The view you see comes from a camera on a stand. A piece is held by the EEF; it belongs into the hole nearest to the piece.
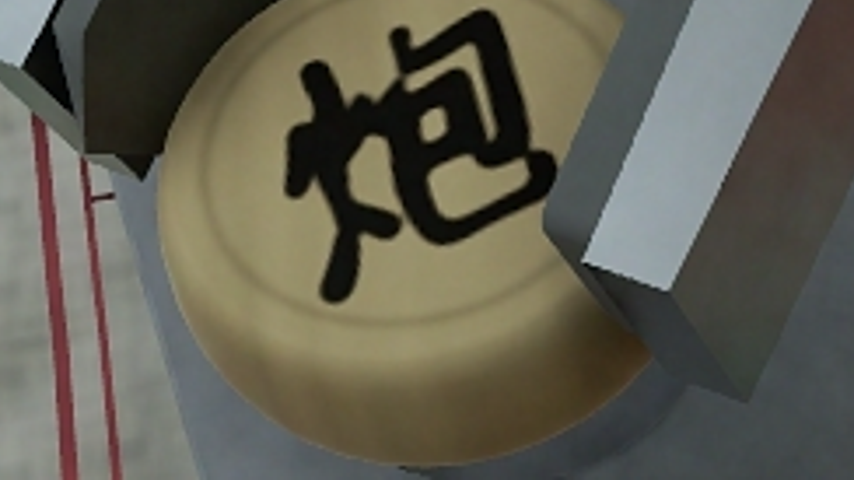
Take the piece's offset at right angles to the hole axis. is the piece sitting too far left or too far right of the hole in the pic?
too far left

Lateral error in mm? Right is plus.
-2.2 mm

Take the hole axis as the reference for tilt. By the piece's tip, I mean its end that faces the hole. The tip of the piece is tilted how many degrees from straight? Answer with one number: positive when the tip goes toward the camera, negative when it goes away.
+5°

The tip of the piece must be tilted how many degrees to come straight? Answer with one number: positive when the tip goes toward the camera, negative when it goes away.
-5°

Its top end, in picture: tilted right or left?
left

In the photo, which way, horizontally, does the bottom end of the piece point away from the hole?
Right

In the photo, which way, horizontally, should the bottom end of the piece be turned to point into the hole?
Left

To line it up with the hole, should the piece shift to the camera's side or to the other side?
the other side
